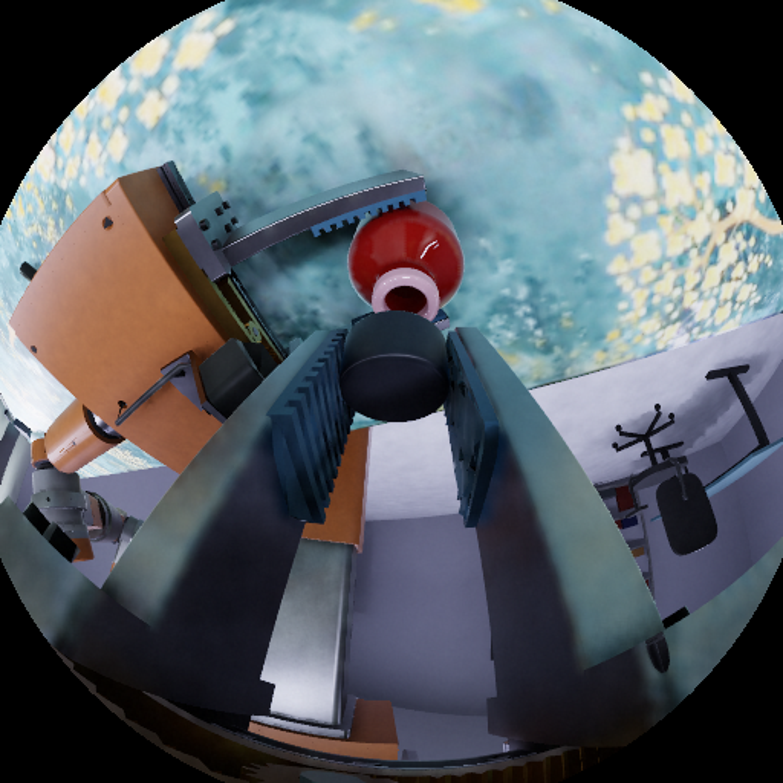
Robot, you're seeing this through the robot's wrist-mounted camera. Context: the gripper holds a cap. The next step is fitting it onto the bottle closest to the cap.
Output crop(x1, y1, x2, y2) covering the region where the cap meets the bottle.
crop(300, 210, 510, 420)
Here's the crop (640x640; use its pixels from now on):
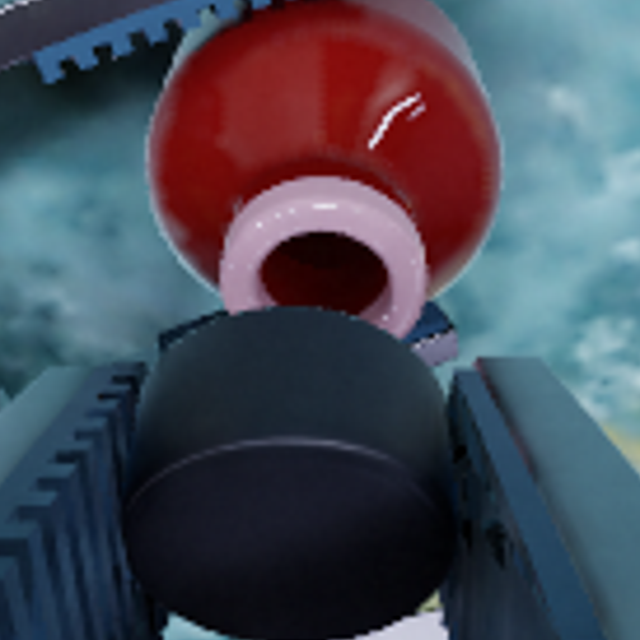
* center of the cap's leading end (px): [292, 429]
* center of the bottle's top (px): [322, 292]
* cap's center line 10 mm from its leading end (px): [288, 520]
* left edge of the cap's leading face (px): [138, 425]
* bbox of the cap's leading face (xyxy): [138, 302, 448, 528]
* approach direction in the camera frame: [0.04, -0.80, 0.60]
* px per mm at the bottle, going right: 9.6
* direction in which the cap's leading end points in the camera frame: [0.04, -0.78, 0.62]
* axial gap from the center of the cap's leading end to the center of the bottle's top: 24 mm
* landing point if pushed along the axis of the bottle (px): [300, 268]

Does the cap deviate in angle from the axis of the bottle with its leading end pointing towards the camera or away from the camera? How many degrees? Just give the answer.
away, 1°

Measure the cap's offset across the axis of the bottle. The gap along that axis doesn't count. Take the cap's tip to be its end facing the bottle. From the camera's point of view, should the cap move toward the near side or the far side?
Toward the far side.

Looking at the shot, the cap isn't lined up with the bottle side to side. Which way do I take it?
Right

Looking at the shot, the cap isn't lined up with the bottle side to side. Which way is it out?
Left
